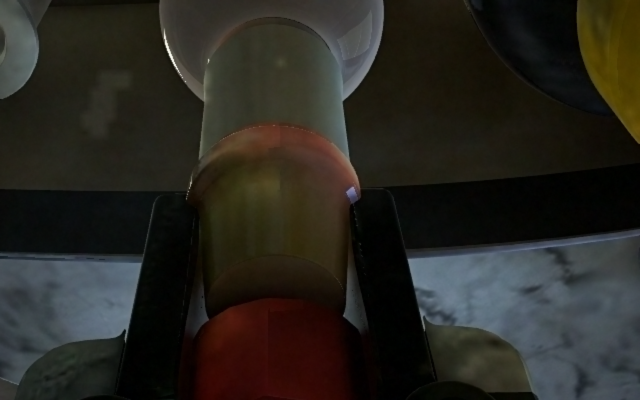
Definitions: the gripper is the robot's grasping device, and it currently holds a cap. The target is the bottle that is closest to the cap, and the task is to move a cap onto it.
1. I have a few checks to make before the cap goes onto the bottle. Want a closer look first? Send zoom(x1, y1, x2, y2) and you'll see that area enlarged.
zoom(150, 90, 460, 400)
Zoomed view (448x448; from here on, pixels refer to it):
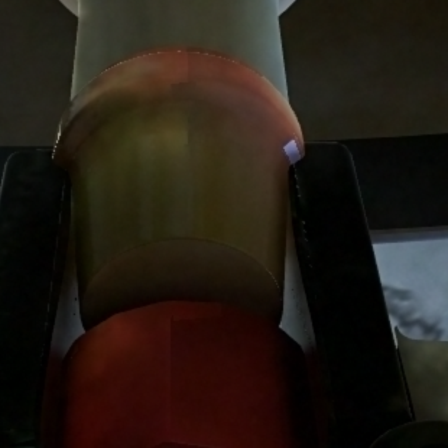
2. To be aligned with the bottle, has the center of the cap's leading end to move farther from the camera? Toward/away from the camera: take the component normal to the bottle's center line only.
No
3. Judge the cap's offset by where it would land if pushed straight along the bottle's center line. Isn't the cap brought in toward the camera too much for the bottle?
No
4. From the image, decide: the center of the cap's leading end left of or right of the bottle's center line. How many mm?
Right, 0.2 mm
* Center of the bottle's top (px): (182, 312)
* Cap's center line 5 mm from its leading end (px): (185, 435)
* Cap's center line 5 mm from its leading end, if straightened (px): (185, 435)
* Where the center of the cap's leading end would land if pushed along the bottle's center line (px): (184, 368)
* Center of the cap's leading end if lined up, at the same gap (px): (182, 334)
